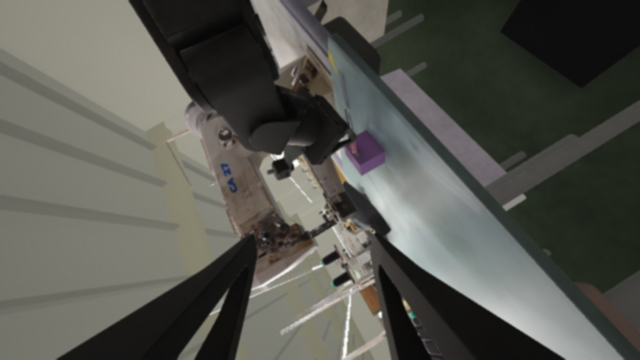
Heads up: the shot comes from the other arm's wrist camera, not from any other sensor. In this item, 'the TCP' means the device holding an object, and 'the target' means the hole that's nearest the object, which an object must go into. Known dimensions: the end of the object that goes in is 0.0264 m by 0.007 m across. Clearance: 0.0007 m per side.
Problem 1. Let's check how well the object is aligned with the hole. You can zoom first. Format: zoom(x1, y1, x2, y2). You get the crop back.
zoom(300, 90, 400, 190)
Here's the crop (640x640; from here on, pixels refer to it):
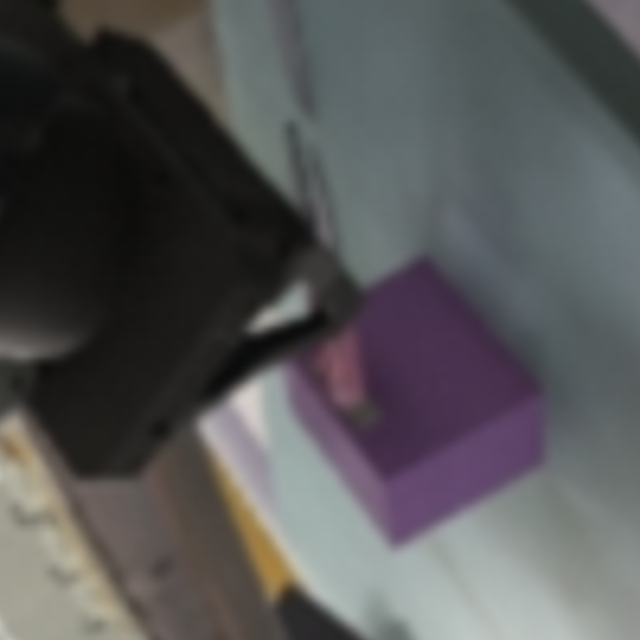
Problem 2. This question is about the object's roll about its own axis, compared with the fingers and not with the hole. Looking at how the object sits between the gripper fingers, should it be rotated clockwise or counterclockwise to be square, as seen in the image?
Counterclockwise
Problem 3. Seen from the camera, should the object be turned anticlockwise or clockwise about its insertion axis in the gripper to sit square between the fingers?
Anticlockwise
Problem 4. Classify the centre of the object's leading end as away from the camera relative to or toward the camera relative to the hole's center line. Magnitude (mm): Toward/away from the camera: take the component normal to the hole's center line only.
Hard to tell from this view: somewhere between 3.0 mm toward and 7.0 mm away. A closer look or another angle would help.
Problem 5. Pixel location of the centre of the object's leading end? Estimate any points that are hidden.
[343, 386]
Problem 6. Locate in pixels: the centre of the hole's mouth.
[343, 390]
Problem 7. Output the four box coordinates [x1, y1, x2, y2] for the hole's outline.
[308, 354, 378, 427]
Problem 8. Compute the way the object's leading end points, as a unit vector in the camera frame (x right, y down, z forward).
[0.25, 0.46, 0.85]
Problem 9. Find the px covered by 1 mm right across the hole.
3.3
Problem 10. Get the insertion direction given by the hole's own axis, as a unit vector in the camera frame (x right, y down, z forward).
[0.24, 0.46, 0.85]
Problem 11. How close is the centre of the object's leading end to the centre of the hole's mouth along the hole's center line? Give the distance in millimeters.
Can't tell exactly from this far: roughly 0 to 6 mm. A closer look would settle it.
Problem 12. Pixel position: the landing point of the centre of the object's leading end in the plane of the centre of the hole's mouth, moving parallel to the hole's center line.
[344, 389]
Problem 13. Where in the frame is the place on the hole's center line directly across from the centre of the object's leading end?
[342, 387]
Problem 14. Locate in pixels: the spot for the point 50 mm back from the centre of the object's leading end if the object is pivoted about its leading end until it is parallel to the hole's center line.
[324, 281]
